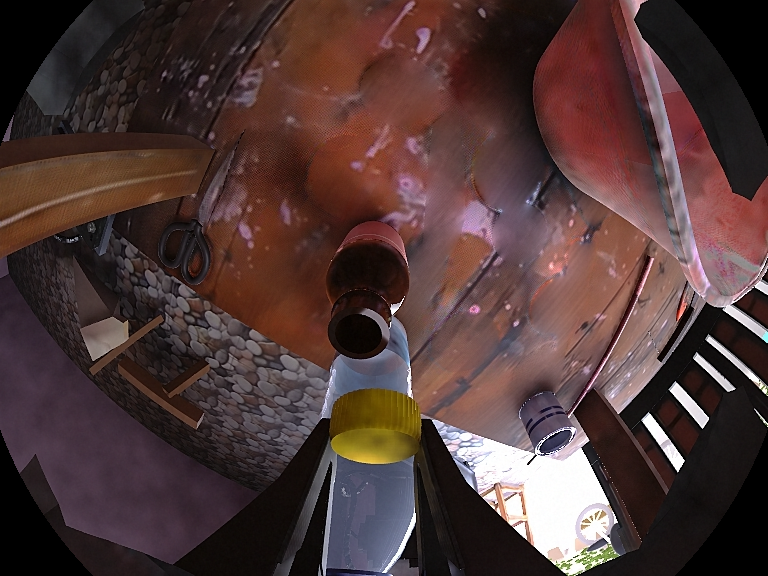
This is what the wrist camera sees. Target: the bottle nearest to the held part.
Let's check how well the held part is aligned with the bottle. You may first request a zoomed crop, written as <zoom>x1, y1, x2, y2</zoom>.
<zoom>260, 270, 470, 480</zoom>
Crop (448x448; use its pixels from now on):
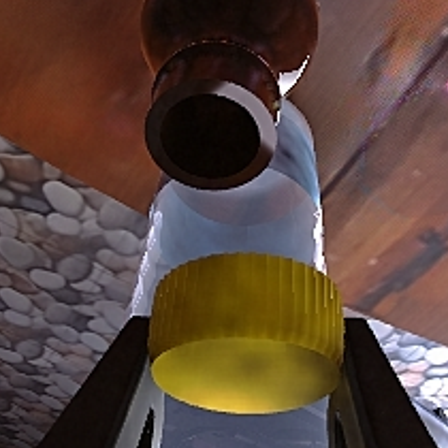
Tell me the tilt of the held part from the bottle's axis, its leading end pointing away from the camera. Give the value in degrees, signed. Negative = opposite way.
-10
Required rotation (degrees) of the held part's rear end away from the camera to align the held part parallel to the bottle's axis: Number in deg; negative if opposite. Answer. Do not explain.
-10
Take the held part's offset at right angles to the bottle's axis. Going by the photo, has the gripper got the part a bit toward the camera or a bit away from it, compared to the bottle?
A bit away from the camera, 15.1 mm.
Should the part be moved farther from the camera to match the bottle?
No
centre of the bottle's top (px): [209, 138]
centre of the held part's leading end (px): [247, 306]
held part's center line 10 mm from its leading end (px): [246, 358]
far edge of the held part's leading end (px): [240, 347]
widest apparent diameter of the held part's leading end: 187 px
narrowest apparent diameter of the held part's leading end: 96 px
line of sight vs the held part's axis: 59°
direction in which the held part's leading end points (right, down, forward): [0.01, -0.54, 0.84]
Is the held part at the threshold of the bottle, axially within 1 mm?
no
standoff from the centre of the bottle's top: 27.5 mm
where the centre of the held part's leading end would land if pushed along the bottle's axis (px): [252, 205]
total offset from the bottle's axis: 17.9 mm
